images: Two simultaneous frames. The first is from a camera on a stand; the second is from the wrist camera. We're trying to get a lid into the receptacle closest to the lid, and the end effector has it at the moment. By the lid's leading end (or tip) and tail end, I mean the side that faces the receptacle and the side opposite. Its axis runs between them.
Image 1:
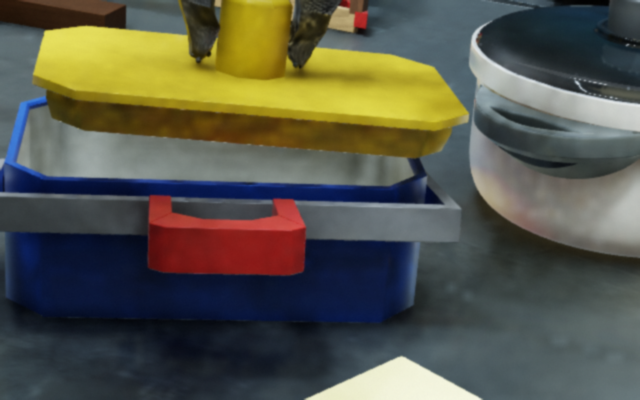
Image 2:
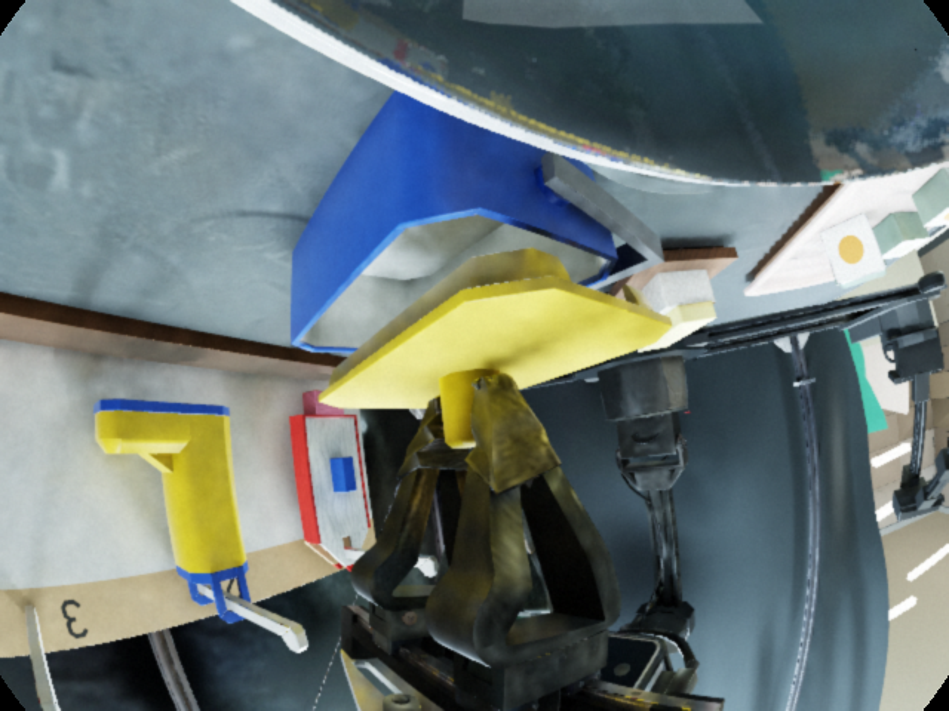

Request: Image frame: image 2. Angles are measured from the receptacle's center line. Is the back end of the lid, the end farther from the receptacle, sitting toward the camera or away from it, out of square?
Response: Toward the camera
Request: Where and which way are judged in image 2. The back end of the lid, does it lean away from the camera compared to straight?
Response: No
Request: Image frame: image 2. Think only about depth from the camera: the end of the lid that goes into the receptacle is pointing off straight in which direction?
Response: Away from the camera
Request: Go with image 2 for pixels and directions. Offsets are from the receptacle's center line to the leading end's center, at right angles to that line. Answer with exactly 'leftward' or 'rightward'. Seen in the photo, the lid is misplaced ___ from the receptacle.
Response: rightward
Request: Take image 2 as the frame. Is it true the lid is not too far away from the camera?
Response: Yes
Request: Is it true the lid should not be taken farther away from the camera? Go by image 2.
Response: No
